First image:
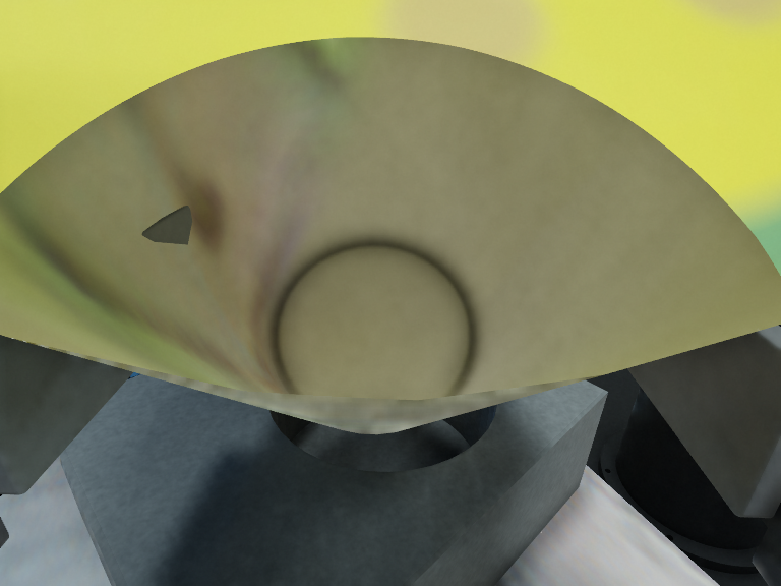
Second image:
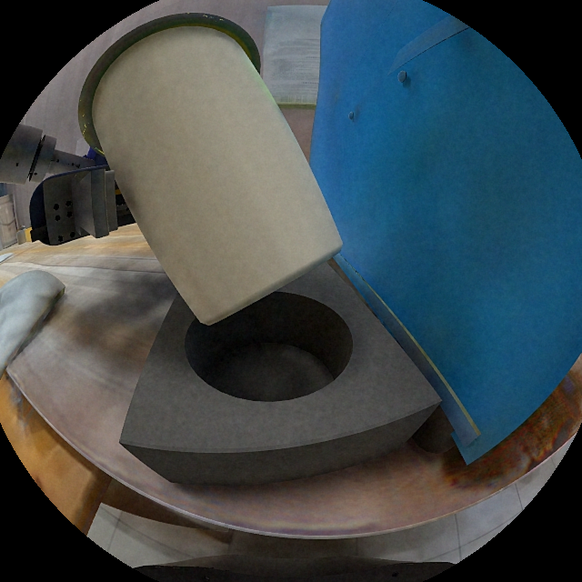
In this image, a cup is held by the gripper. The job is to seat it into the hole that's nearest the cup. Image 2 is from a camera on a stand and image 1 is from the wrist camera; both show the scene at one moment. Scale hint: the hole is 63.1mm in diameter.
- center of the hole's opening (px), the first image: (383,382)
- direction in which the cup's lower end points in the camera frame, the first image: [-0.04, 0.42, 0.91]
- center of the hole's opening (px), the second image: (268,330)
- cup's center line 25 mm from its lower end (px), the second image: (239,224)
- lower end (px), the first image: (374,329)
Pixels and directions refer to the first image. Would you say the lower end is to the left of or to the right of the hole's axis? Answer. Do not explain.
left
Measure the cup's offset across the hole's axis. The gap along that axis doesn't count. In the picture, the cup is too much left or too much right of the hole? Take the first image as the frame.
Too much left
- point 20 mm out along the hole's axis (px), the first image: (385,320)
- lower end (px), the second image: (274,286)
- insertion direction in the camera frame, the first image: [-0.03, 0.89, 0.46]
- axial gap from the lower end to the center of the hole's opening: 17.2 mm
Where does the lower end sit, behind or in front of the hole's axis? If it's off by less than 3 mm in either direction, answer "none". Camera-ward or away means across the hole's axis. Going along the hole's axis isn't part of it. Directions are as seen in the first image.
none
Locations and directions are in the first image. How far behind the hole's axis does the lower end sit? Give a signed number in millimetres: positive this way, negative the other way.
0.3
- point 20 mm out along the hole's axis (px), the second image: (268,282)
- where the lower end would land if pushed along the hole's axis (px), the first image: (373,381)
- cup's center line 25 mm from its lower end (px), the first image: (374,288)
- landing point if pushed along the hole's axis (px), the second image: (273,327)
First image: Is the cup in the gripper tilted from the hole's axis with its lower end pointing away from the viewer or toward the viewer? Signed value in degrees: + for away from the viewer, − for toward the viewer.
38
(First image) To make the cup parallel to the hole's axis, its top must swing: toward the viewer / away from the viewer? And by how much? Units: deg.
38 degrees away
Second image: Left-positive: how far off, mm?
-1.9 mm
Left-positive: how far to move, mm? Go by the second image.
1.9 mm
